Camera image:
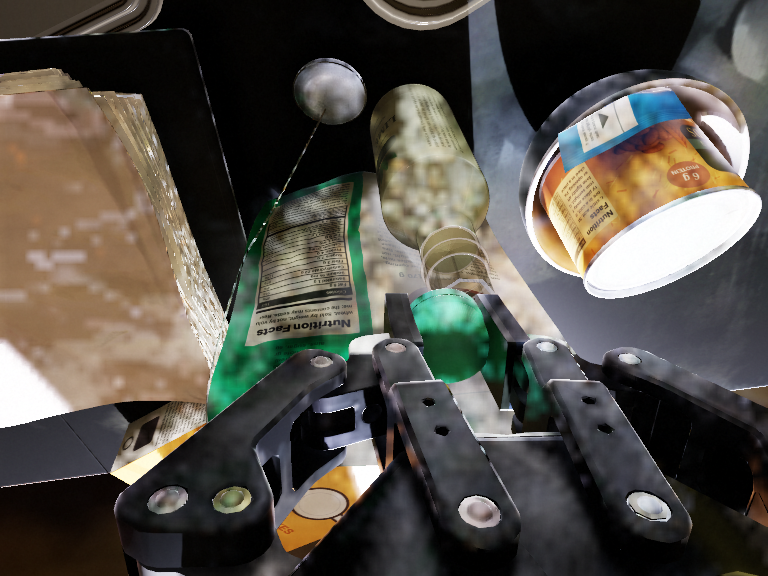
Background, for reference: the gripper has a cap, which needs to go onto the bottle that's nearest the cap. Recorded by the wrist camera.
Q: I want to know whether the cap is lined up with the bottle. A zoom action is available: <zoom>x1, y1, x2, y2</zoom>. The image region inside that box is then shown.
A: <zoom>340, 230, 560, 450</zoom>
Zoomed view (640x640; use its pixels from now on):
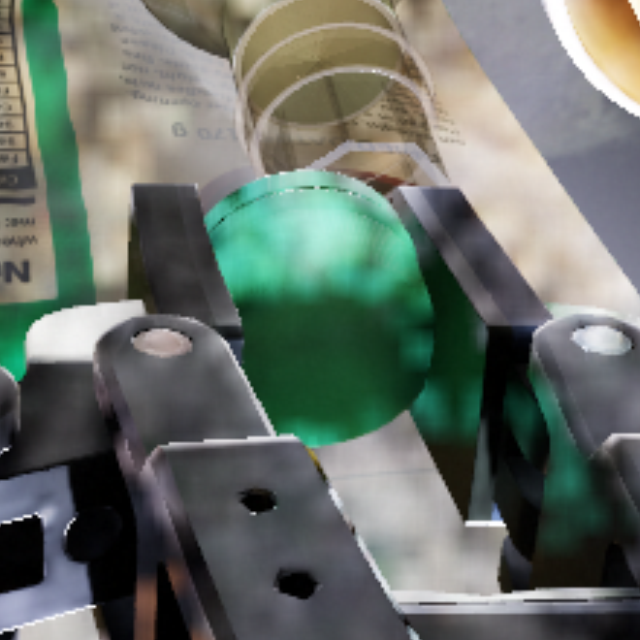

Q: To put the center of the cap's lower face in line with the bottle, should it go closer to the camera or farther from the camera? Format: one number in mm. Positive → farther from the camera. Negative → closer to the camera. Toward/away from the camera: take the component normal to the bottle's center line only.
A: +3.5

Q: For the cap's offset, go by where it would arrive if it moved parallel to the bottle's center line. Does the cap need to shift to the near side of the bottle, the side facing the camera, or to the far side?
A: far

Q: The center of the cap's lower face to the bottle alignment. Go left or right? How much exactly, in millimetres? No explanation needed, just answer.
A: 9.2 mm right

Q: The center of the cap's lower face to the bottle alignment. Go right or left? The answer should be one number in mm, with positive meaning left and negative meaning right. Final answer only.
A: -9.2

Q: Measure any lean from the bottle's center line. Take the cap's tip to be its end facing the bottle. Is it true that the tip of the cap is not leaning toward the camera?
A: Yes

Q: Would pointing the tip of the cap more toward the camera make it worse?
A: No

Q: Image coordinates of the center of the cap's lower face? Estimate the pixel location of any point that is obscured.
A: (295, 260)

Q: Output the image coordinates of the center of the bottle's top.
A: (364, 207)

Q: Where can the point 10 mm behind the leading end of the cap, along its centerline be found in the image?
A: (310, 317)

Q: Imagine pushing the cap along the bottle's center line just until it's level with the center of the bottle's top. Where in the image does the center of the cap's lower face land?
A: (282, 206)

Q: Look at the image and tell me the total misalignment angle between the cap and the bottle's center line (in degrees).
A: 5
